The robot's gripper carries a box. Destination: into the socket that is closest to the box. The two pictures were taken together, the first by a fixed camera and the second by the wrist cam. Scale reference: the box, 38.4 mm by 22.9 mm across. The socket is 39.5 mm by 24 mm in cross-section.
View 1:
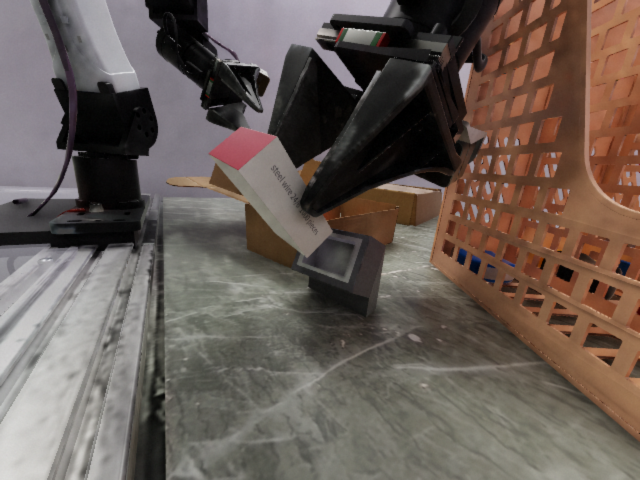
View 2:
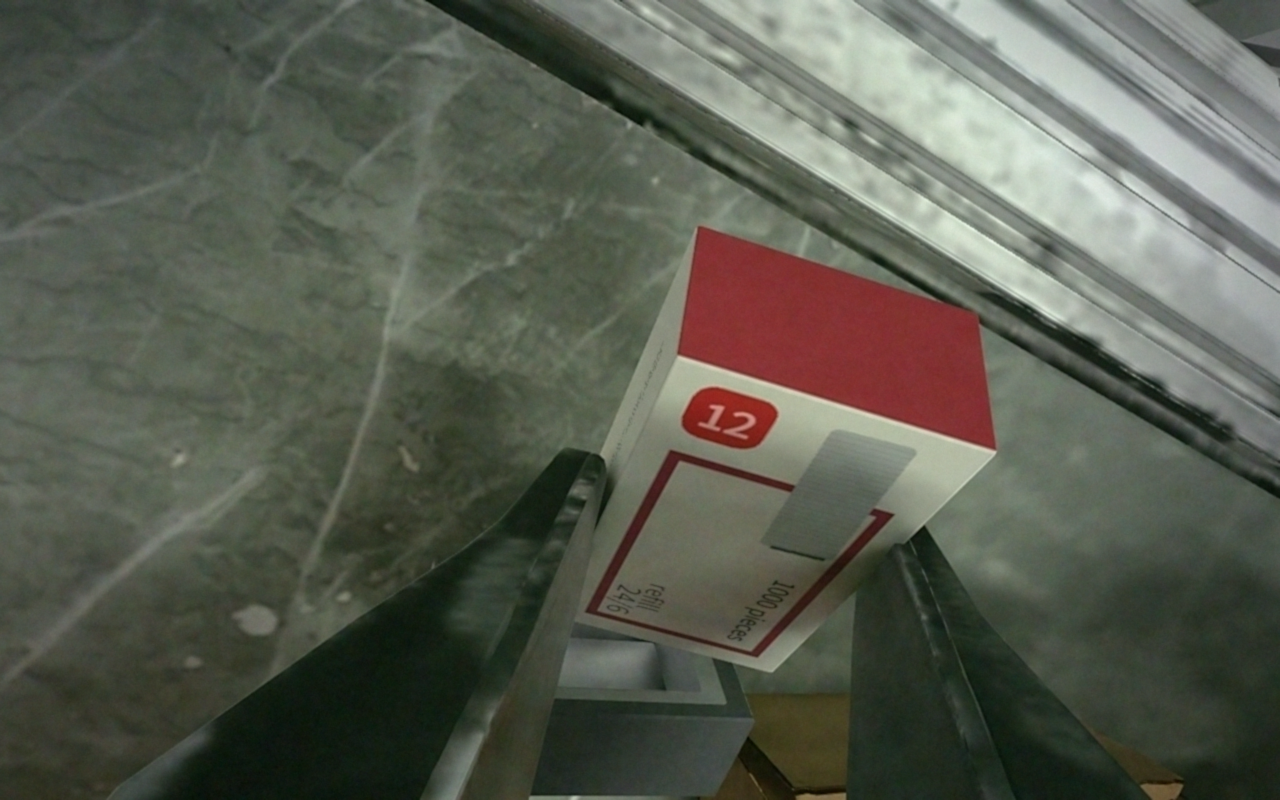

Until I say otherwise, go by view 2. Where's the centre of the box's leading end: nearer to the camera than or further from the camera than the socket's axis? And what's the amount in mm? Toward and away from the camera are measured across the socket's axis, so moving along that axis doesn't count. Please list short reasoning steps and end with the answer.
View 2: leading end at [672, 585], socket at [590, 636]
View 1: leading end at [302, 232], socket at [326, 252]
Let g be the gap along the axis, d the offset away from view 2's camera, and s the offset to the right in view 2
s ≈ 10.3 mm
In view 2 it looks 13.2 mm out along the axis: 0.73 g + 0.69 d - 0.03 s = 13.2
In view 1 it looks -5.6 mm across the axis (down is positive): 0.94 d - 0.35 s = -5.6
Solving: g = 20.5 mm, d = -2.1 mm
=> nearer, 2.1 mm
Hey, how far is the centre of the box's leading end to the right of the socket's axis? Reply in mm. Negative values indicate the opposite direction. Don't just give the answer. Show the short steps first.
Leading end at [672, 585], socket at [590, 636]
Gap along the axis ≈ 20.6 mm
Pushed straight in, it lands at [638, 665]
Its miss has a component of 55.2 px to the right
Scale that way ≈ 5.35 px/mm
Offset = 55.2 / 5.35 = 10.3 mm
=> 10.3
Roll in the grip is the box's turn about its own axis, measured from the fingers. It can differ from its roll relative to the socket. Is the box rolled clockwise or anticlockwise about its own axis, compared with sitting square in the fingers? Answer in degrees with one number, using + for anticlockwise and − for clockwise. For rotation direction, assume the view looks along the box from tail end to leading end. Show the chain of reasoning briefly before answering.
Across its leading end, its midline runs from [566, 556] to [775, 613]
Square in the fingers, that would run from [567, 554] to [775, 615]
So it's rolled about 1° anticlockwise
=> 1
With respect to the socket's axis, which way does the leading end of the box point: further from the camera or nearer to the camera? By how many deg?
further, 20°
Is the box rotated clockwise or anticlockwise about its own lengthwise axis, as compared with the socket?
clockwise
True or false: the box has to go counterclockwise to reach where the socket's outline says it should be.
True.
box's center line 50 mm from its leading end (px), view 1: [260, 174]
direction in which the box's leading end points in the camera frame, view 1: [0.39, 0.59, 0.71]
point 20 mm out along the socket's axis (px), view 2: [620, 558]
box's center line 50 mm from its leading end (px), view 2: [782, 419]
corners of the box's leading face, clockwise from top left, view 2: [579, 502], [778, 557], [772, 674], [553, 617]
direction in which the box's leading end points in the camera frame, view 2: [-0.27, 0.60, 0.76]
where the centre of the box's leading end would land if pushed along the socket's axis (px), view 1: [321, 241]
